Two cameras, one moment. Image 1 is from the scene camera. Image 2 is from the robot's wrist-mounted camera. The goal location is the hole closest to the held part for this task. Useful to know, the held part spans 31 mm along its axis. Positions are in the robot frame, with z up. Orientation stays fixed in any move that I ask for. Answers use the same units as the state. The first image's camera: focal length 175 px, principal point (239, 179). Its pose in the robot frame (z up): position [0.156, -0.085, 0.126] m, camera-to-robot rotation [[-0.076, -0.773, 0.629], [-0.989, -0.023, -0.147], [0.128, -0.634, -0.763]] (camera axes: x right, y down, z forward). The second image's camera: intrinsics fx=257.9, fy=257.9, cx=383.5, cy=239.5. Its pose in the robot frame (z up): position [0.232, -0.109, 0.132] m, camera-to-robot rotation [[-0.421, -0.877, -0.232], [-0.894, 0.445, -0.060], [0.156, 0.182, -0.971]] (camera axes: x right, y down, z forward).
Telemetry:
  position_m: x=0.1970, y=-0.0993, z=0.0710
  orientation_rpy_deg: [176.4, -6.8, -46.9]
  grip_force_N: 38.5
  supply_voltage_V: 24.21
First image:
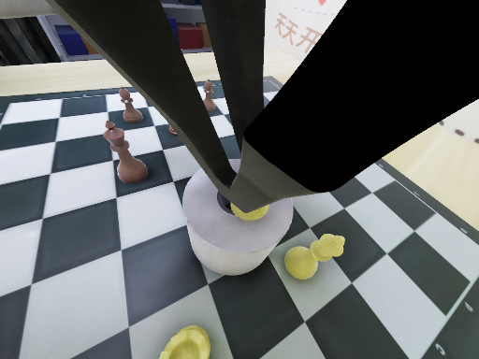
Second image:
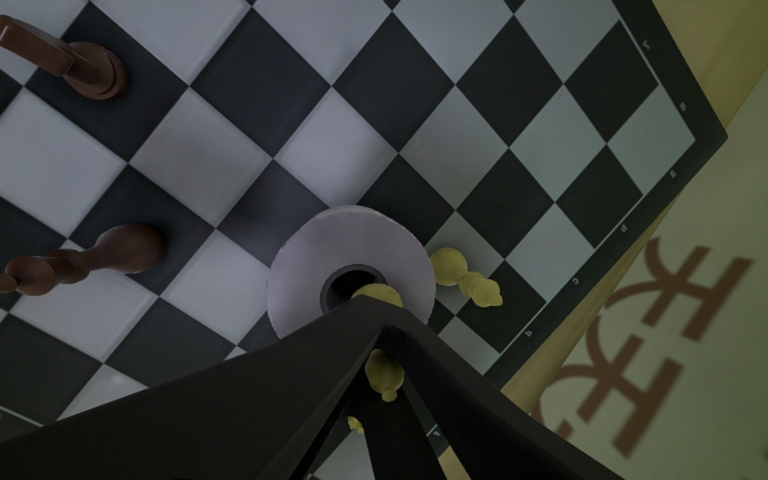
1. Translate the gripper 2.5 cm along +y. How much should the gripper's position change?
x=0.0000, y=0.0250, z=0.0000
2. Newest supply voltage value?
24.21 V
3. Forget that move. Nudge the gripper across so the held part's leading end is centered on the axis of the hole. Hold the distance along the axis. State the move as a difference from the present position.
x=0.0053, y=0.0038, z=0.0000
